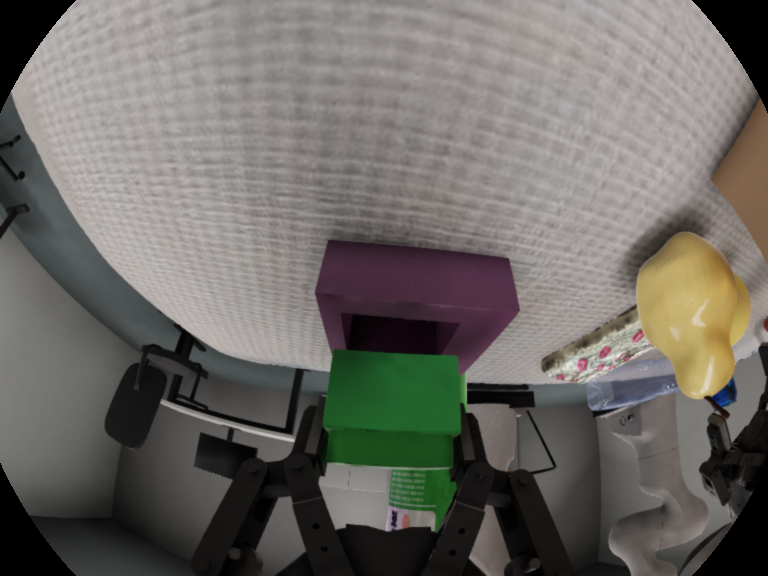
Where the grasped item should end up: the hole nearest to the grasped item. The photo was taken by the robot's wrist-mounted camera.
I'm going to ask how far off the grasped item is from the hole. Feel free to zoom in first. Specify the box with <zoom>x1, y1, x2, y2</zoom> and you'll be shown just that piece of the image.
<zoom>300, 260, 540, 500</zoom>
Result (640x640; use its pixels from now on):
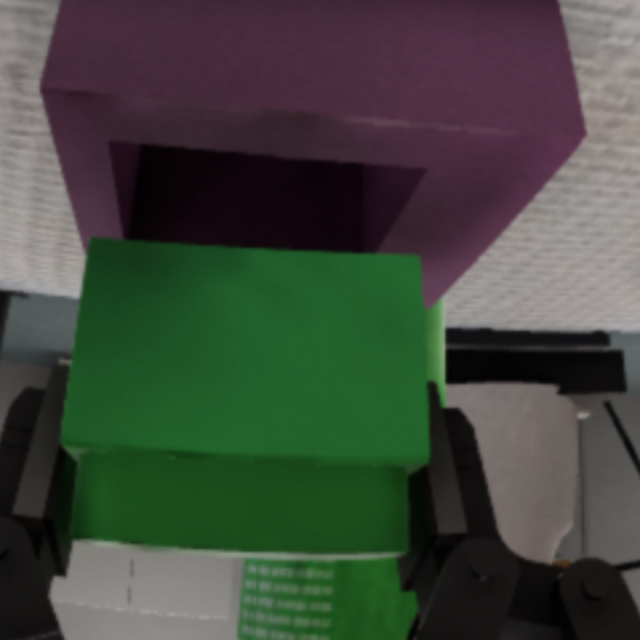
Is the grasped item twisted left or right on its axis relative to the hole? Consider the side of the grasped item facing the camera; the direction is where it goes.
left
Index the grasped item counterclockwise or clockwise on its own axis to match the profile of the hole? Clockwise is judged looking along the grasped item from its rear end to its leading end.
clockwise
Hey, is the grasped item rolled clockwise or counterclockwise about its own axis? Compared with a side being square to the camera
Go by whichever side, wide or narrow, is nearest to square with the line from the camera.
clockwise
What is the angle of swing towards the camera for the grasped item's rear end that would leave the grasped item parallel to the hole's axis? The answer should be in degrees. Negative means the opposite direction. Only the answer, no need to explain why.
-3
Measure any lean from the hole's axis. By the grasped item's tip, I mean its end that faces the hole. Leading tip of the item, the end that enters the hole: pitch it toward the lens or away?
Toward the lens
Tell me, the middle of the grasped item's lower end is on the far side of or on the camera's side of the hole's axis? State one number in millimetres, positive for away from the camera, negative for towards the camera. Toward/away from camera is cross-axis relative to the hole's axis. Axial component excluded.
0
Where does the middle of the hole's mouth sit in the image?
(255, 218)
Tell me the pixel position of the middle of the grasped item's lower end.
(247, 305)
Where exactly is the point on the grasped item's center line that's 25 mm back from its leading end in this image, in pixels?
(241, 418)
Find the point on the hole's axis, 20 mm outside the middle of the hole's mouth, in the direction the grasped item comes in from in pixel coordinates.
(250, 303)
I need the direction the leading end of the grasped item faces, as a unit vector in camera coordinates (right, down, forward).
[0.06, -0.79, 0.61]
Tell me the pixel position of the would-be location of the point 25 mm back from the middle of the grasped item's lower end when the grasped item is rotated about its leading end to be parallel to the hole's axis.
(239, 419)
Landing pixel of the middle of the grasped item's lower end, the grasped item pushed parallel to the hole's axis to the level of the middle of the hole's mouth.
(253, 217)
